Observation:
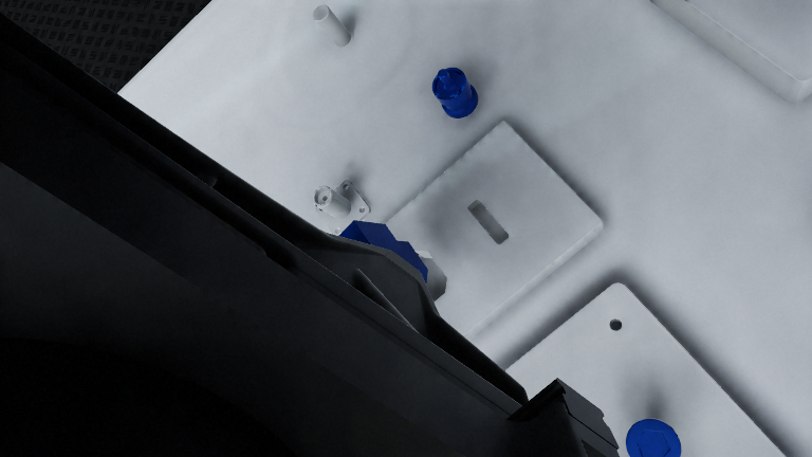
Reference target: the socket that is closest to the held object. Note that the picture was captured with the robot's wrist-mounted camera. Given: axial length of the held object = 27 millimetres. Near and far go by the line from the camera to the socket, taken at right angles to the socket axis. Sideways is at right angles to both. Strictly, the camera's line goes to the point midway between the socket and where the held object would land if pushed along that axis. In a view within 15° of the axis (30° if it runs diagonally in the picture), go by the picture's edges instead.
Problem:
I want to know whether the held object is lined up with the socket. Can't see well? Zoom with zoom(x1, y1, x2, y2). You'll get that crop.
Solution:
zoom(370, 210, 480, 320)
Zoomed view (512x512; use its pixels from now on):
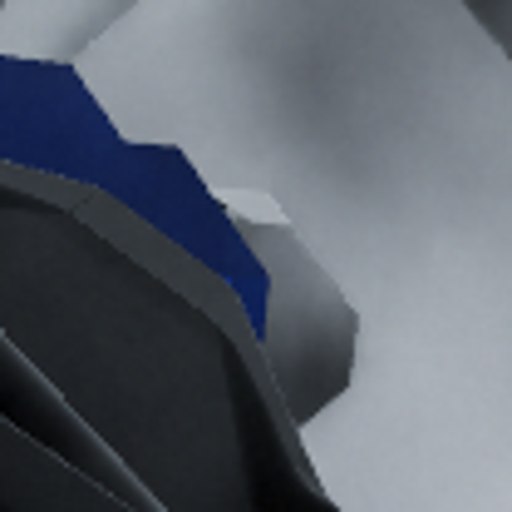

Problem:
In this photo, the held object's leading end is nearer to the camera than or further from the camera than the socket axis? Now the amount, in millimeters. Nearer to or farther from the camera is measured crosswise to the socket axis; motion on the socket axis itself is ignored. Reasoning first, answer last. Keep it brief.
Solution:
Leading end at (181, 251), socket at (258, 298)
Gap along the axis ≈ 14.6 mm
Pushed straight in, it lands at (257, 295)
Its miss has a component of 1.9 px further from the camera
Scale that way ≈ 12.83 px/mm
Offset = 1.9 / 12.83 = 0.1 mm
Answer: Further, 0.1 mm

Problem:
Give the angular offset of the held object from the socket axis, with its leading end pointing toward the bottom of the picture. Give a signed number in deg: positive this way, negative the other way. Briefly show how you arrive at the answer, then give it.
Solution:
Leading end at (181, 251)
10 mm back along its center line: (102, 249)
If it were straight, that would be at (122, 217)
The difference has a component of 38.2 px toward the bottom of the picture
At about 15.81 px/mm, that's 38.2 / 15.81 = 2.4 mm
Its rear end leans asin(2.4 / 10) = 14° that way, so its leading end points toward the top of the picture
Answer: -14

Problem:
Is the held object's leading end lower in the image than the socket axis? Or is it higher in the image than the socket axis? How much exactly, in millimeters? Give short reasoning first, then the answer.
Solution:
Leading end at (181, 251), socket at (258, 298)
Gap along the axis ≈ 14.6 mm
Pushed straight in, it lands at (257, 295)
Its miss has a component of 2.4 px toward the top of the picture
Scale that way ≈ 14.07 px/mm
Offset = 2.4 / 14.07 = 0.2 mm
Answer: Higher, 0.2 mm

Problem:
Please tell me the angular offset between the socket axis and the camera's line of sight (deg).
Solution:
24°

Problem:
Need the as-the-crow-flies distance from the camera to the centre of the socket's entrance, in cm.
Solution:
19.8 cm

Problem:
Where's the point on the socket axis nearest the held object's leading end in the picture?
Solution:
(181, 254)

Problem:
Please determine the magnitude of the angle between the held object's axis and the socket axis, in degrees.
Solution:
14°
